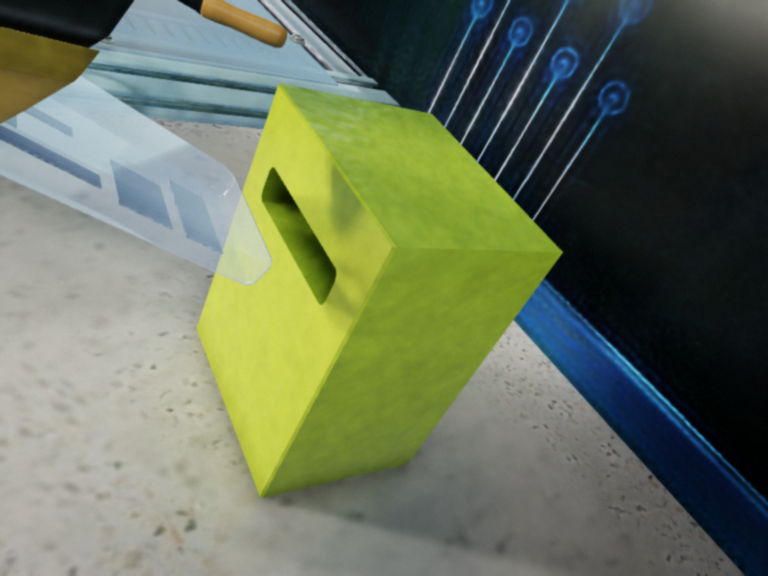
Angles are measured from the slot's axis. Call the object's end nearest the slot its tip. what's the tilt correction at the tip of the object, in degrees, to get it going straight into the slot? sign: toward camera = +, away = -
+13°
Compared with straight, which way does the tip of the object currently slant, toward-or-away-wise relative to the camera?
Away from the camera
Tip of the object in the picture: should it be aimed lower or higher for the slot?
higher
